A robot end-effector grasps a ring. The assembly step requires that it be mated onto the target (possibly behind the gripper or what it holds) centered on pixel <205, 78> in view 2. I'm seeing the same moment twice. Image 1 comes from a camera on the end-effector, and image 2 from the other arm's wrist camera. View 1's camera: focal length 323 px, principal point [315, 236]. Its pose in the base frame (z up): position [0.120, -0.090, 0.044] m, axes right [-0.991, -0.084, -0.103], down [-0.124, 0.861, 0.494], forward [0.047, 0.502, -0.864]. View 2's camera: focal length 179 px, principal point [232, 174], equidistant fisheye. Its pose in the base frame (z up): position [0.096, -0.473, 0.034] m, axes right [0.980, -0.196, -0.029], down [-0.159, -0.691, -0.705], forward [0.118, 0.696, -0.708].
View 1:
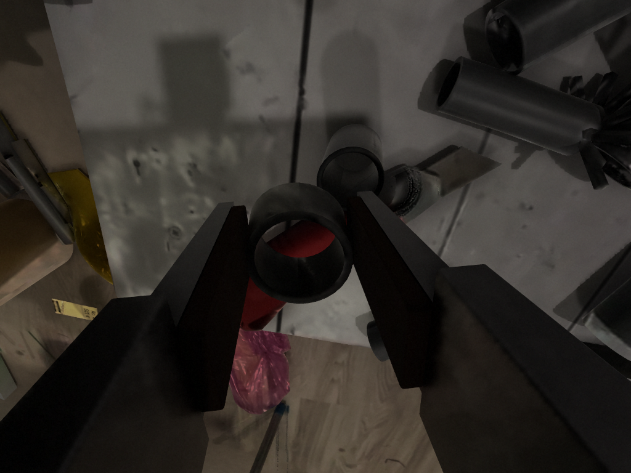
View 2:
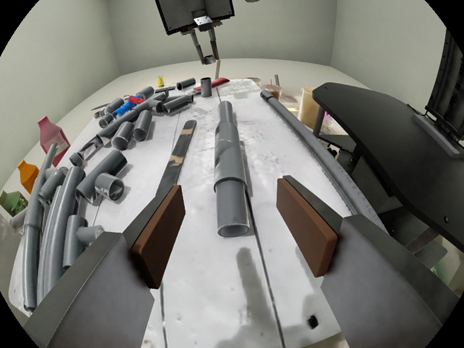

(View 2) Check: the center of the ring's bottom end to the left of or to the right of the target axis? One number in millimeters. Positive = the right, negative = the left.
13.9

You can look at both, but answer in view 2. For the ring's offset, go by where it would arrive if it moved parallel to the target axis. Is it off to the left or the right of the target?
right

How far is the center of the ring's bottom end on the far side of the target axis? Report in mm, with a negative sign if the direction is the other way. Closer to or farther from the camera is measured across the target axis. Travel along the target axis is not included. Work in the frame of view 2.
2.1

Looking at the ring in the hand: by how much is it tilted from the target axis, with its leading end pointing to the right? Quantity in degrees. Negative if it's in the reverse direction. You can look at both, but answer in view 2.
10

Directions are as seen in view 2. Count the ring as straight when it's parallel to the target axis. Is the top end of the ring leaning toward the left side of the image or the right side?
Left side

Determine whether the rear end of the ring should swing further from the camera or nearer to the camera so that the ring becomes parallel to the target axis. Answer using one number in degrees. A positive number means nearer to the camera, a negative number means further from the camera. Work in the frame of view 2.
-1
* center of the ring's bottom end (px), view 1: [298, 224]
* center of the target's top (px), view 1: [350, 180]
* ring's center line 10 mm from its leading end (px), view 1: [299, 242]
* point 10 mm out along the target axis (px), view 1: [349, 190]
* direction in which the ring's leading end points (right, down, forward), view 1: [-0.08, -0.50, 0.86]
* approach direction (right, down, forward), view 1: [0.10, -0.49, 0.86]
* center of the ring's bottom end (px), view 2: [210, 63]
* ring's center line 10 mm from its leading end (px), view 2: [209, 59]
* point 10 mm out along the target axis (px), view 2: [205, 74]
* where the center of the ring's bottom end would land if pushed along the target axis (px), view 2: [211, 77]
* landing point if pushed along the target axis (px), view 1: [312, 179]
